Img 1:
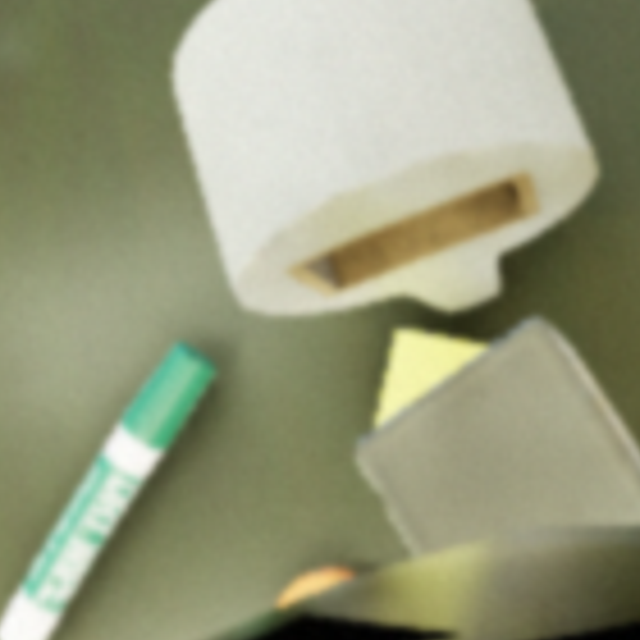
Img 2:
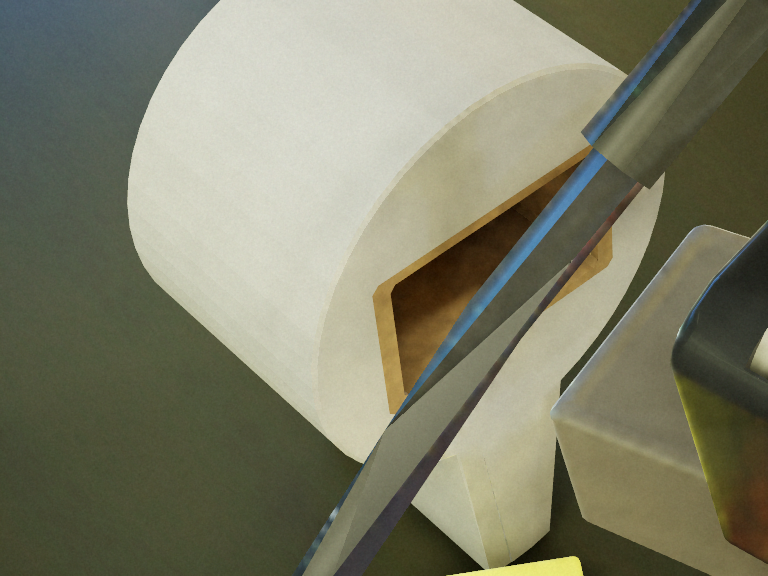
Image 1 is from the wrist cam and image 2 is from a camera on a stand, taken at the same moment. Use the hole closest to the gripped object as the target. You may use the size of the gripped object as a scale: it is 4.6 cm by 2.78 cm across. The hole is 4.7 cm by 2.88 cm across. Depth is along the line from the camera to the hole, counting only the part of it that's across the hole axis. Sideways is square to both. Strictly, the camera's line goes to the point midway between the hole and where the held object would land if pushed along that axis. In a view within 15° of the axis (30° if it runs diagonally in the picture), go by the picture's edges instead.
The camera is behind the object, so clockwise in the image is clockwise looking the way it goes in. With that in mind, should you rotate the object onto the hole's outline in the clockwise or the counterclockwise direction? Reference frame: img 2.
Rotate it in the clockwise direction.

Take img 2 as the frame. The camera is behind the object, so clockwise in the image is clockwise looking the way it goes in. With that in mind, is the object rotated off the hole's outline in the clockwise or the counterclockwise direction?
It's rotated off in the counterclockwise direction.

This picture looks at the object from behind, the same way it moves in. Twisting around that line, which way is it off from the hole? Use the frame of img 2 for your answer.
Counterclockwise.

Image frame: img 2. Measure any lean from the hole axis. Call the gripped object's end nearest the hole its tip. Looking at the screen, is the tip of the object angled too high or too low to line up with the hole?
Too low

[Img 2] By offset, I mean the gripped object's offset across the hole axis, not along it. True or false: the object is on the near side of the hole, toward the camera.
True

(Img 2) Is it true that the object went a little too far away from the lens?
No

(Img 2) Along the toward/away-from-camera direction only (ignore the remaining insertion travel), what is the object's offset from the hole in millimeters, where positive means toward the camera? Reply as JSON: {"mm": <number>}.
{"mm": 6.1}

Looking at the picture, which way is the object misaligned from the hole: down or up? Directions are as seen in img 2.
Up

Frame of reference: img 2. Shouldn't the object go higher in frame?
No

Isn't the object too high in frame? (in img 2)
Yes
